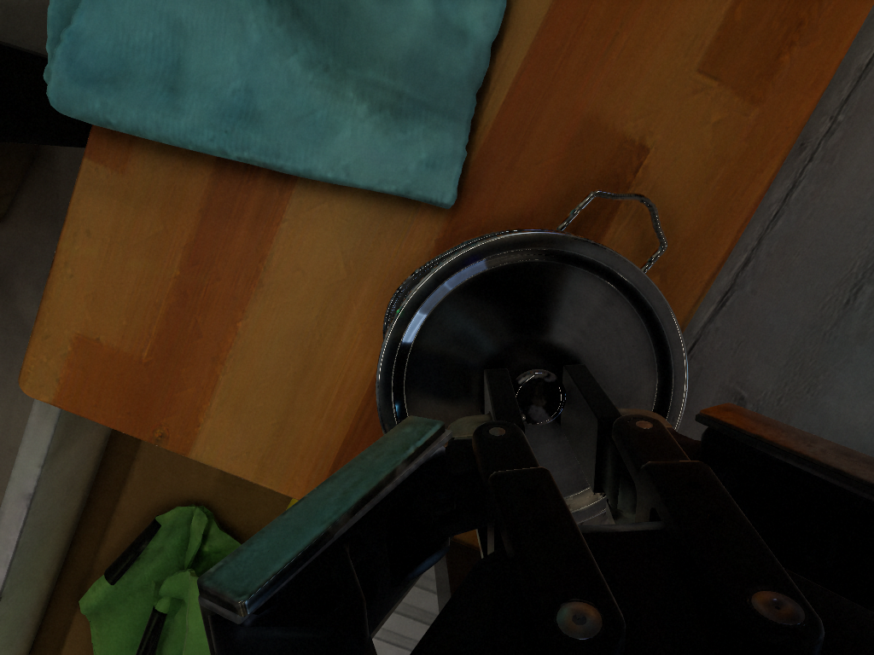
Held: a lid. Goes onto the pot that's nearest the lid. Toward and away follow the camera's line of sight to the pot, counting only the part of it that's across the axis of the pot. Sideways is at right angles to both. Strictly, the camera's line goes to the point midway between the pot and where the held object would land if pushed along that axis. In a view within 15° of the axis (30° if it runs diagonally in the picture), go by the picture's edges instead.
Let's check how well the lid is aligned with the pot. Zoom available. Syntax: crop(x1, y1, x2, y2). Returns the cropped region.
crop(250, 140, 730, 620)
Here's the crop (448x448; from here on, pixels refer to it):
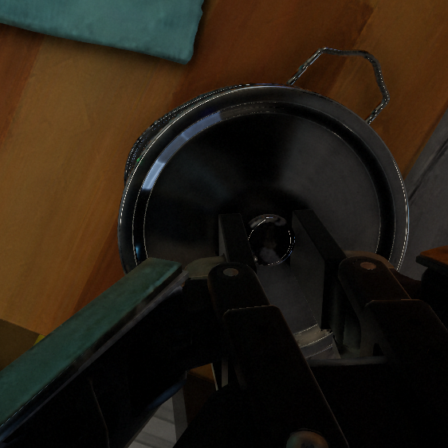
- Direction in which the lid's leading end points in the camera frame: [-0.02, -0.19, 0.98]
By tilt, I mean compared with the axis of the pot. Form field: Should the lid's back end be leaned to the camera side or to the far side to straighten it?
The back end should be leaned 4° to the far side.
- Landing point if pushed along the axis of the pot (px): (249, 205)
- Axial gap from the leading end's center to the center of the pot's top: 26.9 mm
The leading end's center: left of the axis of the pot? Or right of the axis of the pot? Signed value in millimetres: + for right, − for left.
-0.9
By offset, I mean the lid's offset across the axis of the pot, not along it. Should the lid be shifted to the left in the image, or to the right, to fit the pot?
It should be shifted to the right.
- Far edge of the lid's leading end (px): (313, 330)
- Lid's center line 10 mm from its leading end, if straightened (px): (267, 242)
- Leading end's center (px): (262, 230)
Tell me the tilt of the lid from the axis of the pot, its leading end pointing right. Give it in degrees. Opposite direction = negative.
-2
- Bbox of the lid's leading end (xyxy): [138, 106, 384, 343]
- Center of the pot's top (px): (252, 205)
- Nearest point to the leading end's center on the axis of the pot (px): (265, 230)
